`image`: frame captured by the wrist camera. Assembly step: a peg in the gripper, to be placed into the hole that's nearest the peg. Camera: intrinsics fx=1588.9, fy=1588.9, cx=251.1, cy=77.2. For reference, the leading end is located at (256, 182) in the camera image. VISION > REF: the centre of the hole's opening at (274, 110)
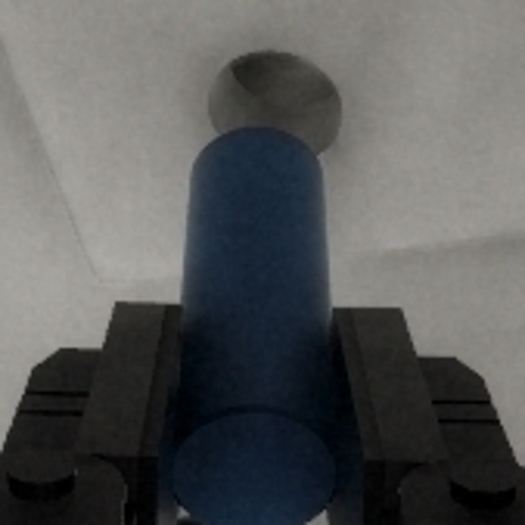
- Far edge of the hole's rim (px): (261, 163)
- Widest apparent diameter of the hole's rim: 135 px
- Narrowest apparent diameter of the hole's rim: 111 px
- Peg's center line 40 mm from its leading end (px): (256, 401)
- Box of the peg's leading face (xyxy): [189, 123, 324, 238]
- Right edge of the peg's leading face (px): (322, 194)
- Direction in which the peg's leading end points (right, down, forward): [0.01, -0.47, 0.88]
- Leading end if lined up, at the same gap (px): (260, 166)
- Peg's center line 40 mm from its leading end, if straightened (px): (197, 418)
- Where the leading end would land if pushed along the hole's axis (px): (271, 125)
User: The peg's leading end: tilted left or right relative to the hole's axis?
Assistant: Left
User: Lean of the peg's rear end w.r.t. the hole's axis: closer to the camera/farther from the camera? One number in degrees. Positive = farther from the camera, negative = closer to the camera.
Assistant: -5
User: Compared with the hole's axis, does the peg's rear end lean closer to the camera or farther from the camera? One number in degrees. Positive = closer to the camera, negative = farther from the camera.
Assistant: 5
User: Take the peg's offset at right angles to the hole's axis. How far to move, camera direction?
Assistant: 2 mm toward the camera.
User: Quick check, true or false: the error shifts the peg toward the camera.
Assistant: False
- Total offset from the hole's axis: 2 mm
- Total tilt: 9°
